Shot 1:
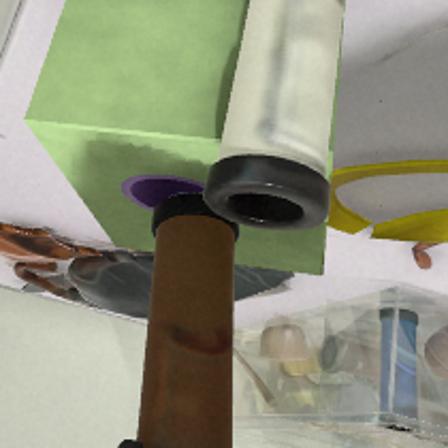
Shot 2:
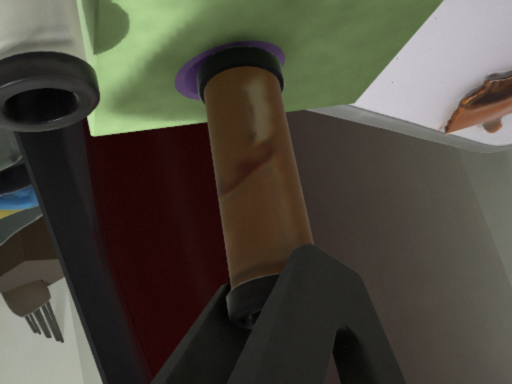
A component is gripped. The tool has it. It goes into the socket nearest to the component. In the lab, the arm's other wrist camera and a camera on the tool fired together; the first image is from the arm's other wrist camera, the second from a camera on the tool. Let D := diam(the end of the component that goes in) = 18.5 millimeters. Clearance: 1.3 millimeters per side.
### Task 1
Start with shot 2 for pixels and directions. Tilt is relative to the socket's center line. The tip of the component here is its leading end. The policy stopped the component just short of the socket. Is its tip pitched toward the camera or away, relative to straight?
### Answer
Its tip is pitched away from the camera.
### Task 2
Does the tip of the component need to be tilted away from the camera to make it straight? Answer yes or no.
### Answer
no
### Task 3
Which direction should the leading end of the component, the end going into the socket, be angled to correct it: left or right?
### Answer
left
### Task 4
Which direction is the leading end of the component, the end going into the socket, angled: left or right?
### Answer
right
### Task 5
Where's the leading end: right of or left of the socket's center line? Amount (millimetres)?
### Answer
2 mm right
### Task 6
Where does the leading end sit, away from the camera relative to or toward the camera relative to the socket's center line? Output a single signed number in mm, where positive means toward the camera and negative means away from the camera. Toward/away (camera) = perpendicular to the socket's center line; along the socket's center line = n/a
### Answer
4
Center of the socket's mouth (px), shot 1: [178, 198]
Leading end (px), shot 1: [196, 214]
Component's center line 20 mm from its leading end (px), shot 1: [191, 306]
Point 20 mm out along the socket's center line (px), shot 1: [159, 292]
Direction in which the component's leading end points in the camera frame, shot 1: [0.05, -0.73, 0.68]
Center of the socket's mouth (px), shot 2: [230, 72]
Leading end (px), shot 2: [239, 73]
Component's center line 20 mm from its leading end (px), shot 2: [250, 152]
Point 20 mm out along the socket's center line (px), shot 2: [253, 153]
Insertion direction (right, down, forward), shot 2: [-0.26, -0.93, 0.27]
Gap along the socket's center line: 3 mm
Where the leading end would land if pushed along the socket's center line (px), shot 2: [235, 62]
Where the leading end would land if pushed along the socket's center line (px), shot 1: [198, 201]
